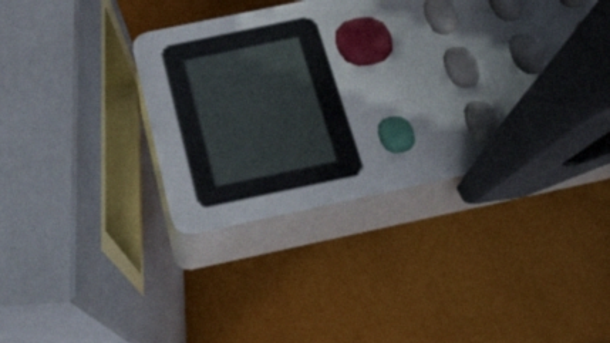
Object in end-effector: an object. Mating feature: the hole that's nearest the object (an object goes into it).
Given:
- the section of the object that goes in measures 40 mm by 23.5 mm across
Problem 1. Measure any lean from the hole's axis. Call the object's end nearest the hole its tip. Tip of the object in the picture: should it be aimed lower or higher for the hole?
higher
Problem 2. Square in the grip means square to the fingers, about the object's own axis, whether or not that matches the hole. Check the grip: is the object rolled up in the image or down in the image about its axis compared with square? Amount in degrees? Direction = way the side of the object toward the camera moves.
Down, 8 deg
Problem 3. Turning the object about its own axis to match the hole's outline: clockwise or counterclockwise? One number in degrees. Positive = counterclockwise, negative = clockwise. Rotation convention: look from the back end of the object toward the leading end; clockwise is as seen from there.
-2
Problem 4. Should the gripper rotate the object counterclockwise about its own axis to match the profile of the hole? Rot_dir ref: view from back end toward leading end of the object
No
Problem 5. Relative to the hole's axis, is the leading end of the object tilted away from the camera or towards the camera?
Towards
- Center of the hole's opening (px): (123, 147)
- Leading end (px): (154, 159)
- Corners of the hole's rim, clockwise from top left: (105, 6), (137, 86), (140, 274), (105, 231)
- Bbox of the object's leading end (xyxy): [130, 37, 176, 270]
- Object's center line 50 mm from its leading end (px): (406, 107)
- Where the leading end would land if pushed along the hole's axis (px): (124, 162)
